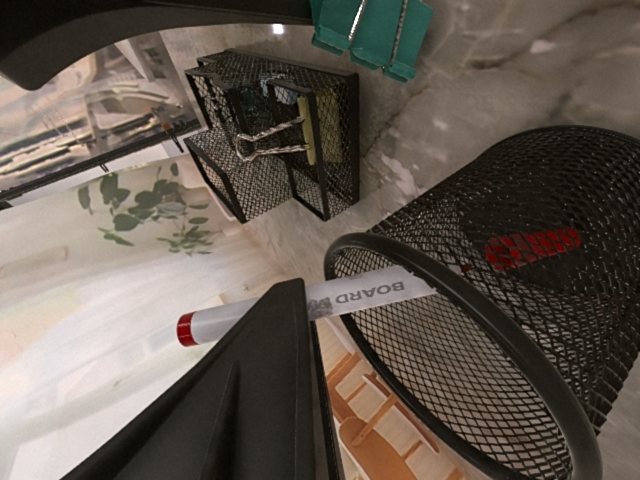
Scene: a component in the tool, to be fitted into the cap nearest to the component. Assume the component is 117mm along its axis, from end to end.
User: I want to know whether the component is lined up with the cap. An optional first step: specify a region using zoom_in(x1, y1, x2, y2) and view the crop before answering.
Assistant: zoom_in(380, 130, 600, 350)
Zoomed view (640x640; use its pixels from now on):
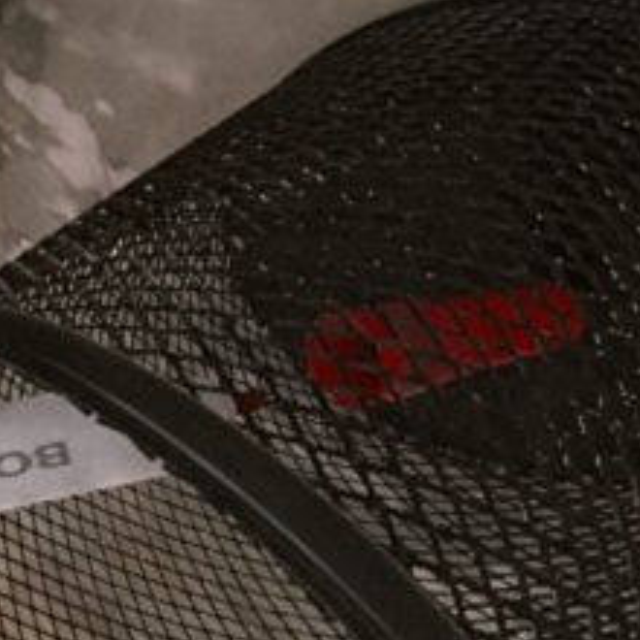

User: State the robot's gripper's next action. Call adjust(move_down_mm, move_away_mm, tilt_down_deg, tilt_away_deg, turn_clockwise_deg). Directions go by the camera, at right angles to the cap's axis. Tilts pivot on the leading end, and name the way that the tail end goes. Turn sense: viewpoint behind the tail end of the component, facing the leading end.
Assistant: adjust(-2.8, 4.4, -1, -8, 0)

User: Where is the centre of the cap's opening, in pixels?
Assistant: (343, 360)

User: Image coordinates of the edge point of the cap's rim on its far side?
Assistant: (312, 367)

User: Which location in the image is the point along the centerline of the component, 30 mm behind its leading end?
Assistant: (48, 446)

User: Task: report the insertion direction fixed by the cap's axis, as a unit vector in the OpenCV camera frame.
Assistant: [0.98, -0.19, 0.10]

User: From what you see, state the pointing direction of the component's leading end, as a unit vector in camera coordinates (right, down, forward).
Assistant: [0.97, -0.23, -0.03]

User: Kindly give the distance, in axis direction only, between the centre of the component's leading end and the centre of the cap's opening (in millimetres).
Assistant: 15.8 mm

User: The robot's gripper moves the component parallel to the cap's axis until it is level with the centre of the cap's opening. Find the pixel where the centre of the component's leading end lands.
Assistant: (373, 374)
